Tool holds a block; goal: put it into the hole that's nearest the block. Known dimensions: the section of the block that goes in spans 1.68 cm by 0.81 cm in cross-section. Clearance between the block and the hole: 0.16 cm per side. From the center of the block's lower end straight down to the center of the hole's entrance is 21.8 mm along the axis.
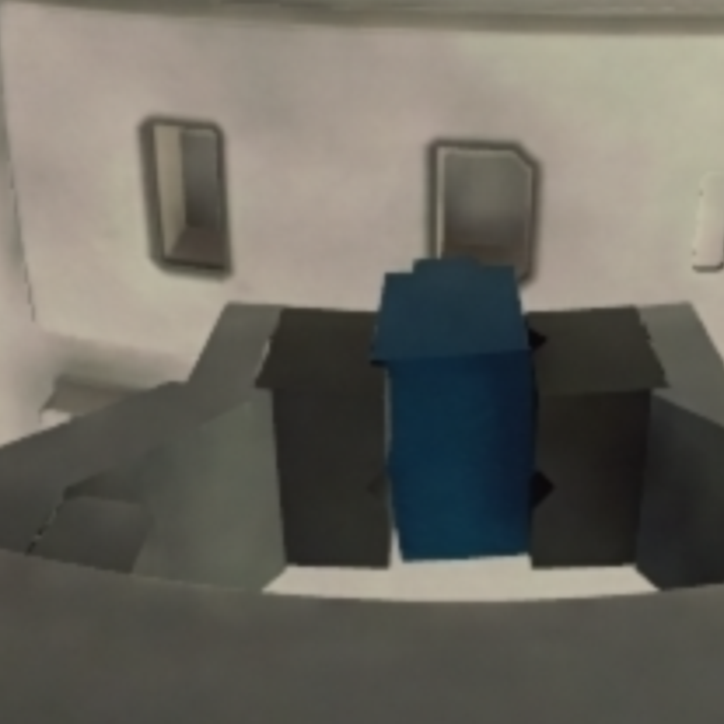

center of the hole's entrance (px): [483, 222]
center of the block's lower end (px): [459, 328]
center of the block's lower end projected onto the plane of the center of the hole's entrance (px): [468, 229]
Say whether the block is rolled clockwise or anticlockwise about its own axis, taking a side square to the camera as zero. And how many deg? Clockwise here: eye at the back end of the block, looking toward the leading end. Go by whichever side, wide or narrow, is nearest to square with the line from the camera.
4° anticlockwise
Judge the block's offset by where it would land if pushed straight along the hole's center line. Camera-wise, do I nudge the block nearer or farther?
nearer
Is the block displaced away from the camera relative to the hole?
Yes
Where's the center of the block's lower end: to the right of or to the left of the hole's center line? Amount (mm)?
1.8 mm left
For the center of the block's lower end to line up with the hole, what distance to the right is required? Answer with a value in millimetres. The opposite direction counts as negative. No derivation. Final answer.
+1.8
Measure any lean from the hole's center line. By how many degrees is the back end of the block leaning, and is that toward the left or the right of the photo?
3°, toward the right.
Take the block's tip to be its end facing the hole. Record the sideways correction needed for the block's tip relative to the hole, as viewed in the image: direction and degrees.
Right, 3°
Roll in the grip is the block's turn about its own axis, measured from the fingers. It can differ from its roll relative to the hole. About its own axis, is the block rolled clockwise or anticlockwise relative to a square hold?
anticlockwise
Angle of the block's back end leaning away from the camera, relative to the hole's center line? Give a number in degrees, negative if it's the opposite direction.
-8
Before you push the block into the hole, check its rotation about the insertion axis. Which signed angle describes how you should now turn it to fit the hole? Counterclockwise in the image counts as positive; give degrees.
-6°
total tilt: 8°
